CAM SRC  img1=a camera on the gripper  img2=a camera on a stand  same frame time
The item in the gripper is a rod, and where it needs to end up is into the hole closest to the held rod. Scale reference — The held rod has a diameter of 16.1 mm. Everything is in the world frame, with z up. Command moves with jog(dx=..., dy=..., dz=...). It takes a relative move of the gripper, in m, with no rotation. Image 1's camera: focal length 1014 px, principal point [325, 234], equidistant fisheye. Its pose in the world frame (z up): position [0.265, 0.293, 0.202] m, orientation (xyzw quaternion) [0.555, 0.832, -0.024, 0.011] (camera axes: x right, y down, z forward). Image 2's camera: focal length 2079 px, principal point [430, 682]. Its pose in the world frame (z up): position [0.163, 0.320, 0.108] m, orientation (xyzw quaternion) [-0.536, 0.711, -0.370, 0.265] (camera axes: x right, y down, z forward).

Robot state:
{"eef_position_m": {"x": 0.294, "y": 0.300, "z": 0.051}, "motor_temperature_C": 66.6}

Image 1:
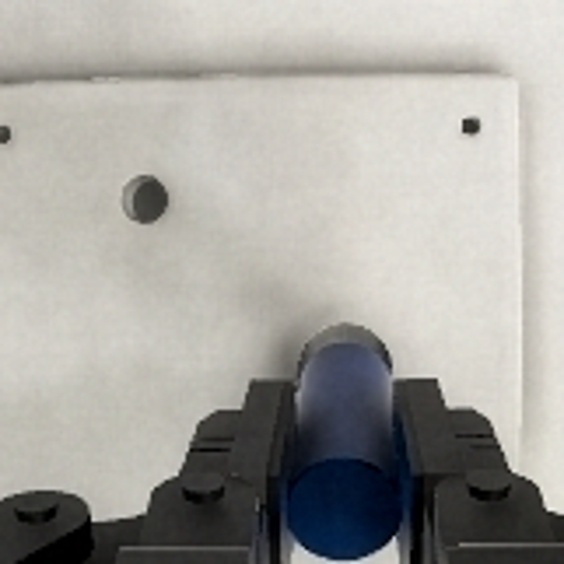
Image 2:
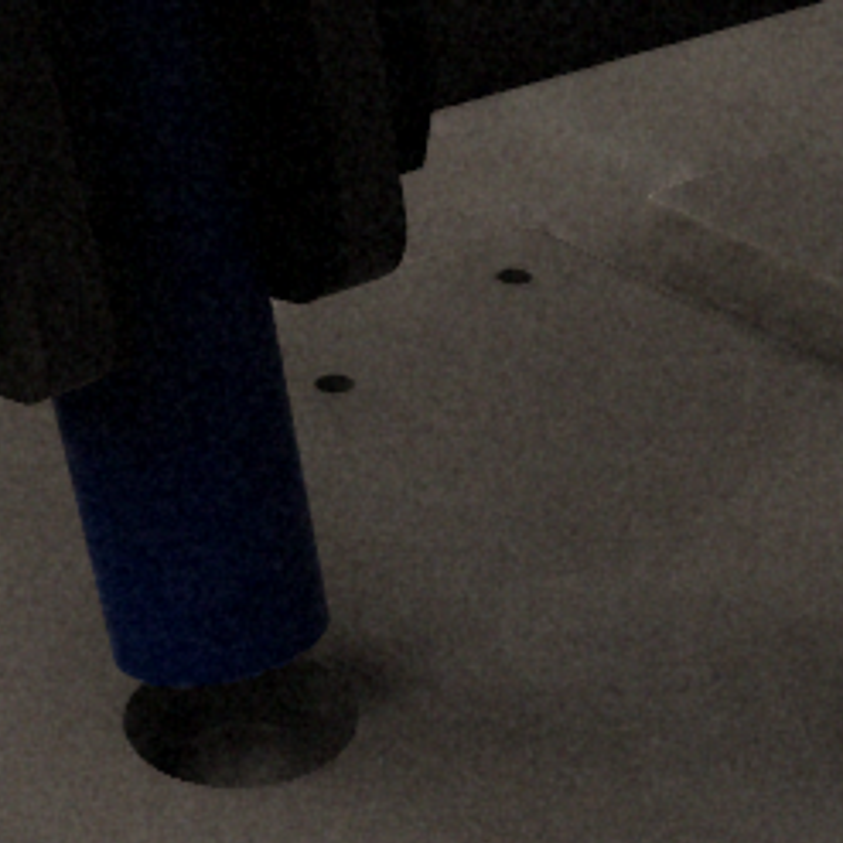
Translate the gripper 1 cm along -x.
jog(dx=-0.010, dy=0.000, dz=0.000)
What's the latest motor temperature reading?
66.6 C
